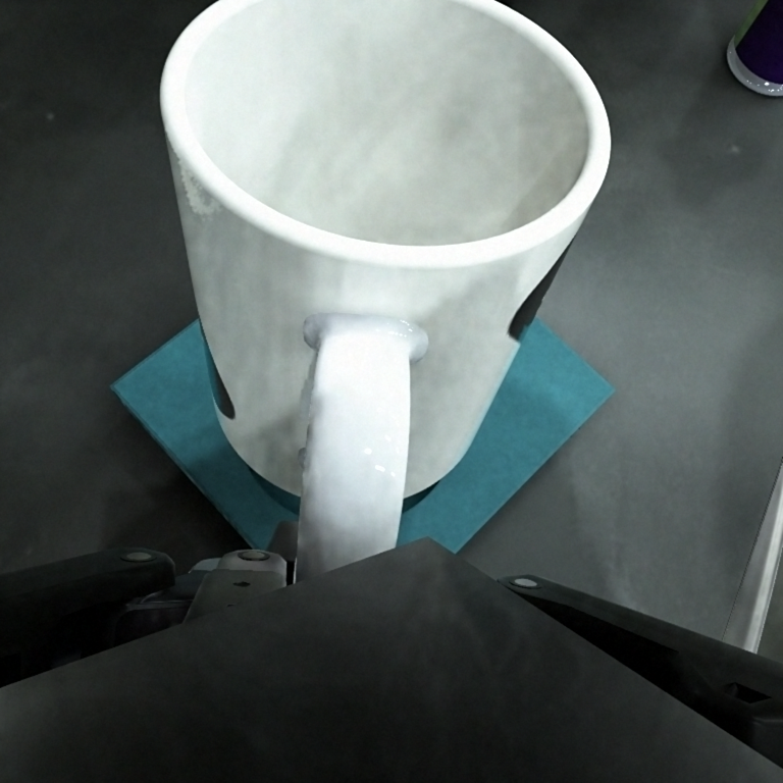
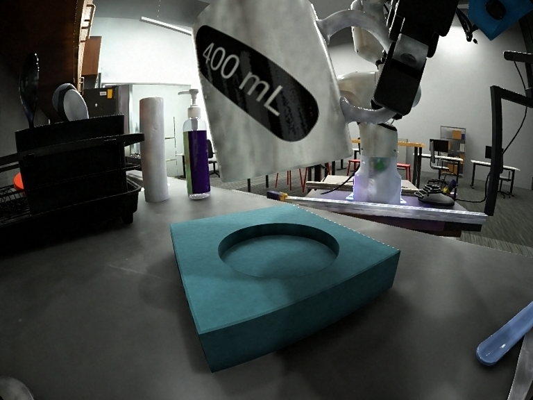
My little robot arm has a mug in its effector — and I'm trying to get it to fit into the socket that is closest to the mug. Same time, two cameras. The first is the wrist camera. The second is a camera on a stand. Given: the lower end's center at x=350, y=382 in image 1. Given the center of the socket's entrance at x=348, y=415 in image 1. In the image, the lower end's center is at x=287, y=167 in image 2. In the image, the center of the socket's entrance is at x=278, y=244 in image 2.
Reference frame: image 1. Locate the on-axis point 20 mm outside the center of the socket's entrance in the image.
x=350, y=398
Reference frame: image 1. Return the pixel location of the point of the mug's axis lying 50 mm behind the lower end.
x=365, y=277
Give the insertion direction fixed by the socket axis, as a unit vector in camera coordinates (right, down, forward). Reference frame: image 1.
[-0.09, 0.34, 0.94]
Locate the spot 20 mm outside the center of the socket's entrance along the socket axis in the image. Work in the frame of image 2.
x=278, y=217
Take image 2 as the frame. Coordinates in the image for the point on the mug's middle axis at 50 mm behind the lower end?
x=271, y=92
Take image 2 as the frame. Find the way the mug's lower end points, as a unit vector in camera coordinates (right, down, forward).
[0.21, 0.97, 0.15]
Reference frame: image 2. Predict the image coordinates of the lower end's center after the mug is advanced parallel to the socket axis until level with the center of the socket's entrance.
x=287, y=245
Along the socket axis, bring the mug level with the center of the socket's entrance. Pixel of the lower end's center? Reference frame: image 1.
x=345, y=432
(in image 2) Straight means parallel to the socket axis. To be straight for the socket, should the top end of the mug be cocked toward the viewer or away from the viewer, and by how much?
Toward the viewer, 5°
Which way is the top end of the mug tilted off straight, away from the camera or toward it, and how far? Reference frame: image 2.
Away from the camera, 5 degrees
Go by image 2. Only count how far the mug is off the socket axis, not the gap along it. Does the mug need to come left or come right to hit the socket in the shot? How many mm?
Left, 6.5 mm
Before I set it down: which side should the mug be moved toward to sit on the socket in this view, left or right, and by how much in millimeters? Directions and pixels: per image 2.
Left, 6.5 millimeters
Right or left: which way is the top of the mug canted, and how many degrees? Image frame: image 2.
Left, 11 degrees
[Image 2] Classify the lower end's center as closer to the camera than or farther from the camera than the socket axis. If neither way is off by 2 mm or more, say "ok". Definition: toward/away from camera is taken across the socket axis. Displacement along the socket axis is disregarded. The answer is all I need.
closer
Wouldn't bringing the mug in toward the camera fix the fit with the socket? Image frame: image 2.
No
